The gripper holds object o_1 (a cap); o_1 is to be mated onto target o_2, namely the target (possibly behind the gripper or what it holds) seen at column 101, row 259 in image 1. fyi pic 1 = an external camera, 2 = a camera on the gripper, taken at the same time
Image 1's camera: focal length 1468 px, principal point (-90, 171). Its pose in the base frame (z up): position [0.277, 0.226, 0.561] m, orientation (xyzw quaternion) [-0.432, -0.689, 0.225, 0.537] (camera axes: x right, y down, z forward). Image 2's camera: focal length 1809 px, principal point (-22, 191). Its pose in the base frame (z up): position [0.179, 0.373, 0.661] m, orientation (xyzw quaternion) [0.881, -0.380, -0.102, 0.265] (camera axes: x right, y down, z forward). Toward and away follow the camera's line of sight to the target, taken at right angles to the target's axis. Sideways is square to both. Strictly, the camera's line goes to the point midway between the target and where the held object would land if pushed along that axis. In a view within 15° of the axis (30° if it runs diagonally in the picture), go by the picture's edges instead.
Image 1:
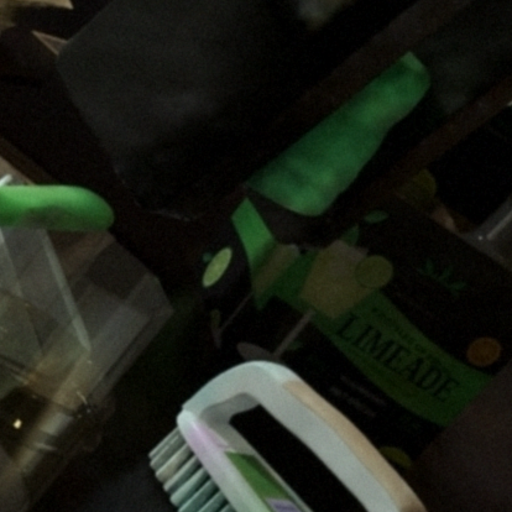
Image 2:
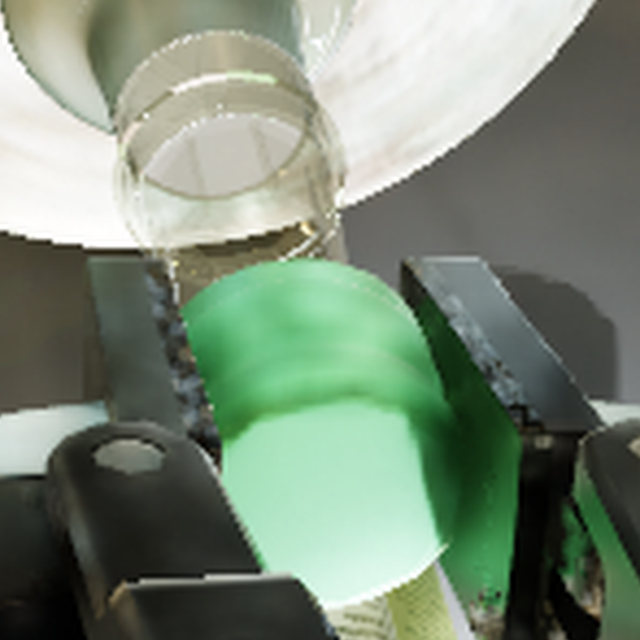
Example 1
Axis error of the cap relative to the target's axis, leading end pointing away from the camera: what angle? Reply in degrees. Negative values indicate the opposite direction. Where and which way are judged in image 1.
1
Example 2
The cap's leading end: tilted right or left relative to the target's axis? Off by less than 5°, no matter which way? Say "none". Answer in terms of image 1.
none
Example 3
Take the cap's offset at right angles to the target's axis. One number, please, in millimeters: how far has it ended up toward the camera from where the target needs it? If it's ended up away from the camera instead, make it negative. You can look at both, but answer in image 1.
+1 mm
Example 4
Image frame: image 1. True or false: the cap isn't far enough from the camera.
True
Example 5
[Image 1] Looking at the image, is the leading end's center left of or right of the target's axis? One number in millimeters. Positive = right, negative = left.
3
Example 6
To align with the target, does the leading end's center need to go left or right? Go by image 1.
Left
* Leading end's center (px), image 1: (227, 142)
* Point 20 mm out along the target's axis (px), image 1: (207, 122)
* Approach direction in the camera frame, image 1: [-0.55, 0.77, 0.32]
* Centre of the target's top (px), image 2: (253, 273)
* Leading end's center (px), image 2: (286, 370)
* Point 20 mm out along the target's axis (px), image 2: (285, 399)
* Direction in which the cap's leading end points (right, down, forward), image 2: [-0.03, -0.53, 0.85]
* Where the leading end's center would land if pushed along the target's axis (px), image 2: (254, 247)
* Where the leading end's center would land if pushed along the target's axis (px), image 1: (120, 278)
